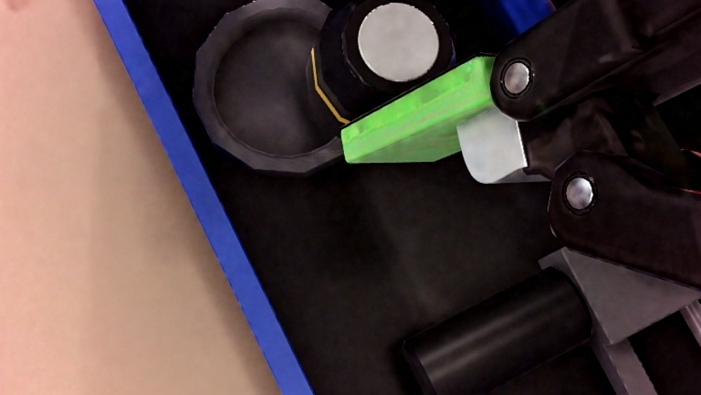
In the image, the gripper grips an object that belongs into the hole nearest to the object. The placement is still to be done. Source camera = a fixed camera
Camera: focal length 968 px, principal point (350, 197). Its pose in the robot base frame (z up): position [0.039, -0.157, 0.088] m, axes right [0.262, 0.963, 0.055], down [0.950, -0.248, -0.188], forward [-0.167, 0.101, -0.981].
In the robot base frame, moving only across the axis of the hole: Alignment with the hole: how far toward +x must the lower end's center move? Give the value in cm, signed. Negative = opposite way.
-0.5
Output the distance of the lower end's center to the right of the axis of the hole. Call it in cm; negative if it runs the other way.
1.8
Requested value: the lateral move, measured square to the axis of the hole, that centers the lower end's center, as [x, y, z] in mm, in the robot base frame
[-5.3, -17.3, 0.0]
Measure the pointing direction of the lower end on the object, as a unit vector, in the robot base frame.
[-0.02, -0.10, -0.99]
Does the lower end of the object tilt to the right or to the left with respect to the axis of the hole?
left
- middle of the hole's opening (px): (286, 82)
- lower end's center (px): (374, 83)
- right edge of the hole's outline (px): (362, 91)
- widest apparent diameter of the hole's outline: 153 px
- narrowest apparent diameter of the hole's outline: 145 px
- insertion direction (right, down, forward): [-0.05, 0.19, 0.98]
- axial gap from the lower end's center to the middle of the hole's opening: 0.2 cm
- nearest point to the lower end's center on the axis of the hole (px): (286, 78)
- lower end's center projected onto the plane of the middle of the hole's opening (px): (373, 86)
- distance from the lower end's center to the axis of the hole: 1.8 cm
